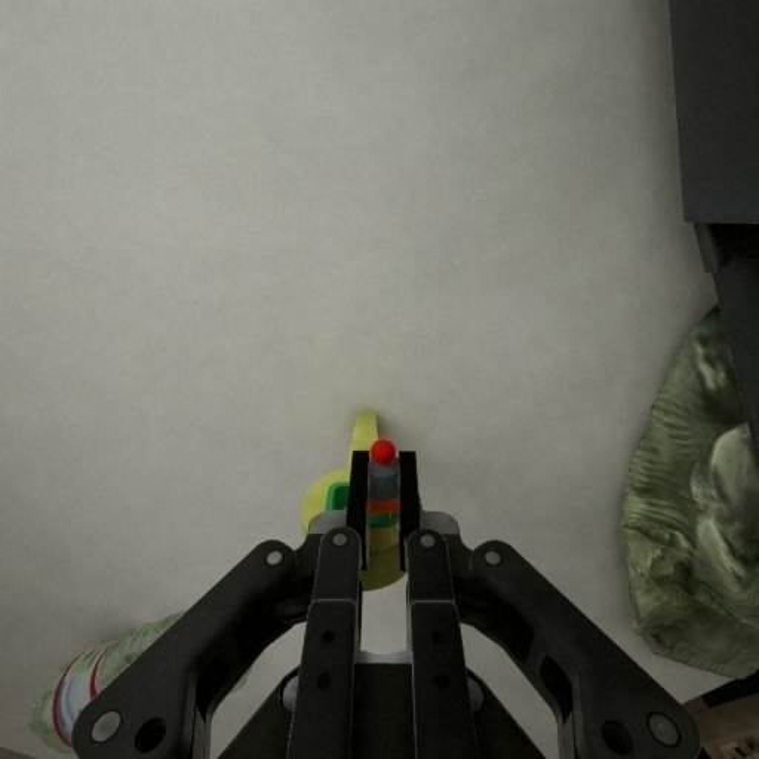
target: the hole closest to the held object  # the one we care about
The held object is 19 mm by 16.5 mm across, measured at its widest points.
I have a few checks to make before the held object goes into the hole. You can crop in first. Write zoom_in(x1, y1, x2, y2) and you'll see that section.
zoom_in(280, 390, 470, 580)
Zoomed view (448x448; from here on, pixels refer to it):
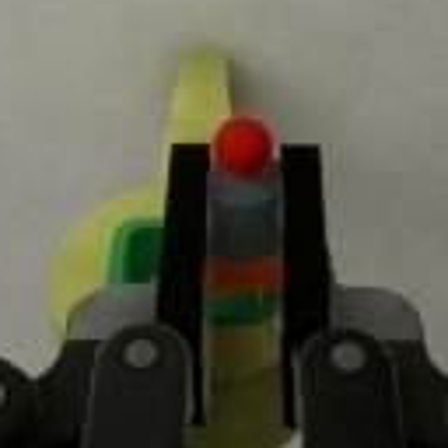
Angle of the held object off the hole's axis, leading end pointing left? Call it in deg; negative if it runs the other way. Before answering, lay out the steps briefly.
Leading end at [243, 261]
30 mm back along its center line: [242, 125]
If it were straight, that would be at [245, 118]
The difference has a component of 3.5 px left
At about 6.33 px/mm, that's 3.5 / 6.33 = 0.6 mm
Its tail end leans asin(0.6 / 30) = 1° that way, so its leading end points right
=> -1
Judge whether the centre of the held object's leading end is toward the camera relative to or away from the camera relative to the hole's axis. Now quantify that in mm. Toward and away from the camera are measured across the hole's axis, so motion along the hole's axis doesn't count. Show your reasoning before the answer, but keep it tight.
Leading end at [243, 261], hole at [192, 268]
Gap along the axis ≈ 2.2 mm
Pushed straight in, it lands at [243, 271]
Its miss has a component of 3.2 px toward the camera
Scale that way ≈ 4.13 px/mm
Offset = 3.2 / 4.13 = 0.8 mm
=> 0.8 mm toward
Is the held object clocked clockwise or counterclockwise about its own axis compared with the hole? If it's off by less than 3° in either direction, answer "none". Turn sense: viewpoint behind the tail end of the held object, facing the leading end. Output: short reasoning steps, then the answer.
Across its leading end, its midline runs from [191, 265] to [295, 257]
Matched to the hole, that would run from [191, 262] to [296, 261]
So it's rolled about 5° counterclockwise
=> Counterclockwise
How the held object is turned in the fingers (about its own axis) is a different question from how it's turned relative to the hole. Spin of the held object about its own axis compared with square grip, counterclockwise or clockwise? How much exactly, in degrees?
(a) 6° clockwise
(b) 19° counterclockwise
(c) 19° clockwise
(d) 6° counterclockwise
d
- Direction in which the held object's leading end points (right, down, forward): [0.01, 0.86, 0.52]
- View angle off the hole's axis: 47°
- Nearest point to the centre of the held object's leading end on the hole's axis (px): [191, 259]
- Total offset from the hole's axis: 9.0 mm
